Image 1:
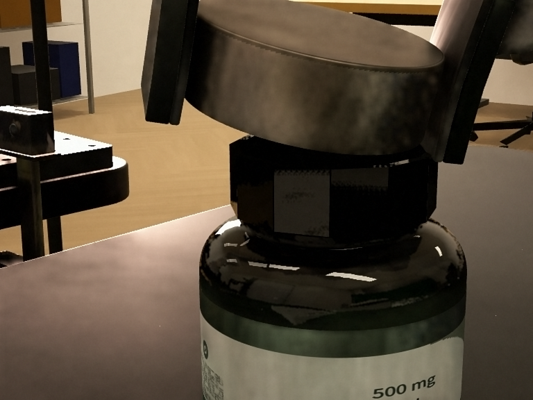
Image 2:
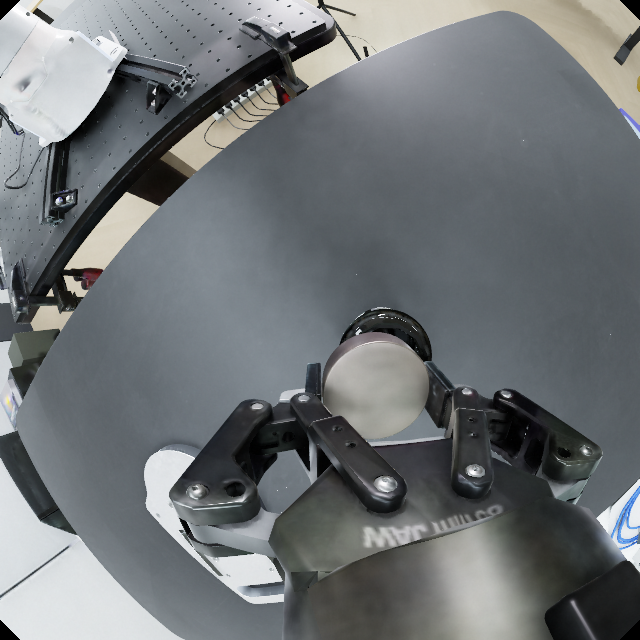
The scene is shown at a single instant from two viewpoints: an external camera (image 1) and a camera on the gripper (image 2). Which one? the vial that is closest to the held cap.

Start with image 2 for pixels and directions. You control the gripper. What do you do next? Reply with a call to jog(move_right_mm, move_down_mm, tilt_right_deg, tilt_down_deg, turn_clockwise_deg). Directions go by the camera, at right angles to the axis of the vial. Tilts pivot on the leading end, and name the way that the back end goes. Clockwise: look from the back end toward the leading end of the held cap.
jog(8.7, -6.2, -10, -9, 0)
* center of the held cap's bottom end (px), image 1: [302, 108]
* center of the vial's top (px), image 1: [333, 144]
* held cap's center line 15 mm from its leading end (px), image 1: [317, 42]
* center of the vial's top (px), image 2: [387, 365]
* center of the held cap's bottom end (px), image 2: [372, 379]
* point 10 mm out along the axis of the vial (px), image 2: [388, 369]
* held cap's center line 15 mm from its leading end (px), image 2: [377, 391]
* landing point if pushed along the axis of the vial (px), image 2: [372, 375]
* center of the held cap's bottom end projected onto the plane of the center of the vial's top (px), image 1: [302, 152]
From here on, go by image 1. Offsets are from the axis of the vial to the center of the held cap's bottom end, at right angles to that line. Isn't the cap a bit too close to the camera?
Yes
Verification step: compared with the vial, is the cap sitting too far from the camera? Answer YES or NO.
NO
